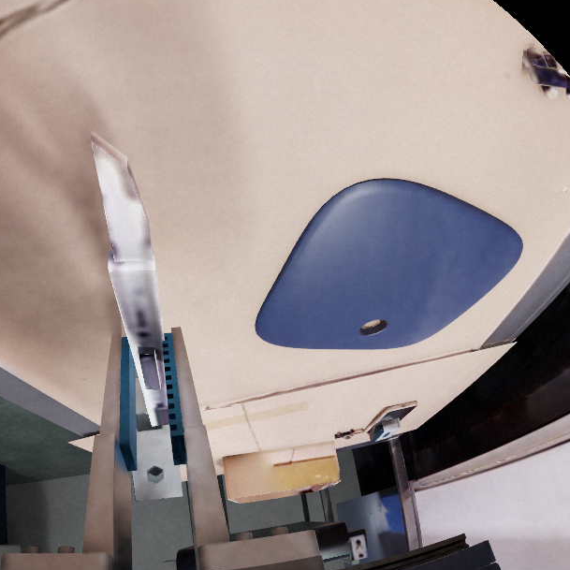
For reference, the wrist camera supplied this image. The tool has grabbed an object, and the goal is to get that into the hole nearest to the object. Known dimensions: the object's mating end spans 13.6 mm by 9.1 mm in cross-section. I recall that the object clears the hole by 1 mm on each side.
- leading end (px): [162, 418]
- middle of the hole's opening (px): [149, 421]
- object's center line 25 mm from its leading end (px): [159, 401]

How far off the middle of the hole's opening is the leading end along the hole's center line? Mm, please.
Can't tell exactly when looking along the axis: roughly 0 to 17 mm. A look from the side would help.
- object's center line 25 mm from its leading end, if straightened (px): [163, 417]

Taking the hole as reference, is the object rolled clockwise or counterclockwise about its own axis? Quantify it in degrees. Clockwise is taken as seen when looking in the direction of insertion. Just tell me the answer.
clockwise, 1.2 degrees

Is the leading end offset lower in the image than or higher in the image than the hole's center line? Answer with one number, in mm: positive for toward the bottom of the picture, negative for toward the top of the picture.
-1

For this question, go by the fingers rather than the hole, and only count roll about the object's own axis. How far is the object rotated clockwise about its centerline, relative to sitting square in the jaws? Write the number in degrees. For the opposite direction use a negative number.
-0.3

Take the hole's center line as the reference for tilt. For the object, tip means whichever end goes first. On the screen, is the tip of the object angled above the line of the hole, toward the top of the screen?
No

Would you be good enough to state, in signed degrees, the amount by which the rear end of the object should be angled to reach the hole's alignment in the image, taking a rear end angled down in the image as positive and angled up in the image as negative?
+20.1°

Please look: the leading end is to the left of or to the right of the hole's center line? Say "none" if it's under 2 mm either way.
right

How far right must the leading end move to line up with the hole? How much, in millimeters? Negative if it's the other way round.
-8

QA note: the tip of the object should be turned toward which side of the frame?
Left

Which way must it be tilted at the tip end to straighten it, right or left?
left
